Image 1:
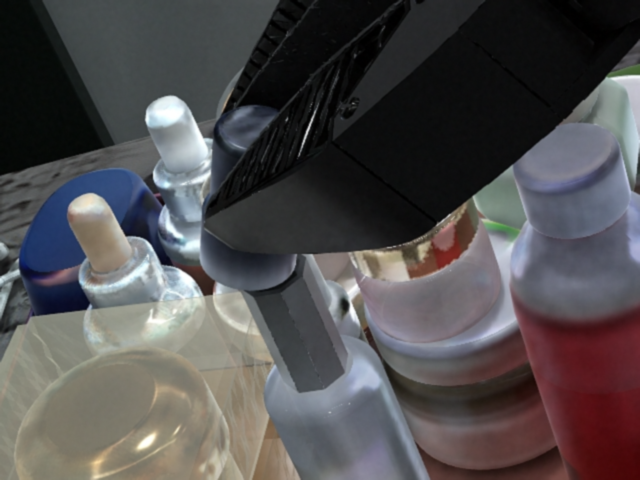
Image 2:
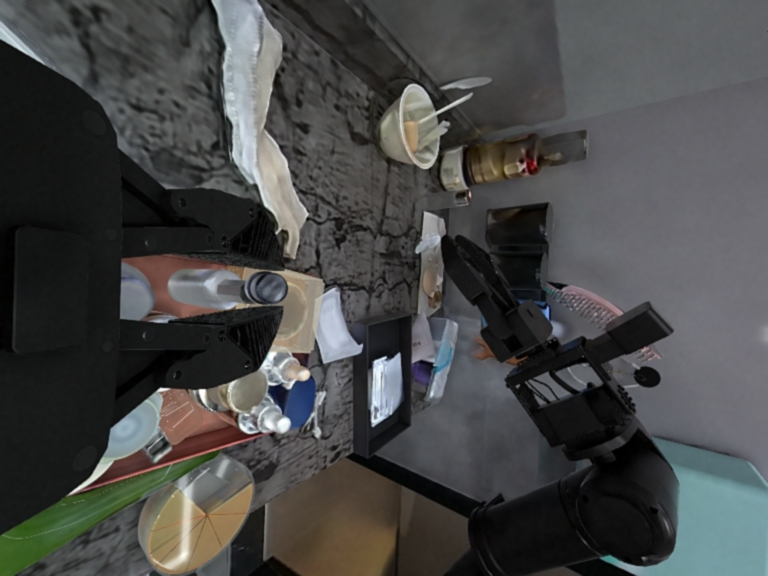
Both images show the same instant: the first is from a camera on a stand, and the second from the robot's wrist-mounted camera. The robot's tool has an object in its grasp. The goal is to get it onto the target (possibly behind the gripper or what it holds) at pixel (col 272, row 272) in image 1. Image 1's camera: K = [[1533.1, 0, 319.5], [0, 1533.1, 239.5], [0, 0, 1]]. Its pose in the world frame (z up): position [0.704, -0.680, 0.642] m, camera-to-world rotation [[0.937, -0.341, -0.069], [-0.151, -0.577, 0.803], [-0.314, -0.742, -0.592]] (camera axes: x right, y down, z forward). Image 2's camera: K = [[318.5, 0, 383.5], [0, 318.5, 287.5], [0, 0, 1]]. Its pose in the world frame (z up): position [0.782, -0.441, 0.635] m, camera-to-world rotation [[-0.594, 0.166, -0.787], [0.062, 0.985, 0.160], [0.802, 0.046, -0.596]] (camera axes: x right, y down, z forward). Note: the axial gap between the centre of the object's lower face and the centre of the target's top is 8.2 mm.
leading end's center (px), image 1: (247, 258)
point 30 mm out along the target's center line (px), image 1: (224, 168)
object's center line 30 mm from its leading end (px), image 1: (256, 147)
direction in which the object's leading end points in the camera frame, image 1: [-0.09, 0.76, 0.64]
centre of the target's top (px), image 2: (251, 292)
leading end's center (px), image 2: (261, 287)
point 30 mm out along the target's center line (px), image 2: (278, 295)
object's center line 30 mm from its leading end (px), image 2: (270, 288)
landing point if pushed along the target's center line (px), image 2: (254, 287)
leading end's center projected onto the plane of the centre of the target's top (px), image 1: (260, 285)

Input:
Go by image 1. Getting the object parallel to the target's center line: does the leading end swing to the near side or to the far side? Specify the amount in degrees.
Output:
near side, 9°

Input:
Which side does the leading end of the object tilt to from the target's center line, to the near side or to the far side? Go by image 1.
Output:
far side

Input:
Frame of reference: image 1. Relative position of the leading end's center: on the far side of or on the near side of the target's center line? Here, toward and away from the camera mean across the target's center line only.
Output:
near side

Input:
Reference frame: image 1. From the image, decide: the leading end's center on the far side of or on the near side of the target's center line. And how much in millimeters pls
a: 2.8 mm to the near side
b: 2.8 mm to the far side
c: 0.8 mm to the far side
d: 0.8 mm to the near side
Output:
a

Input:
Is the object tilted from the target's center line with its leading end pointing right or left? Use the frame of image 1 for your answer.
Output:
left
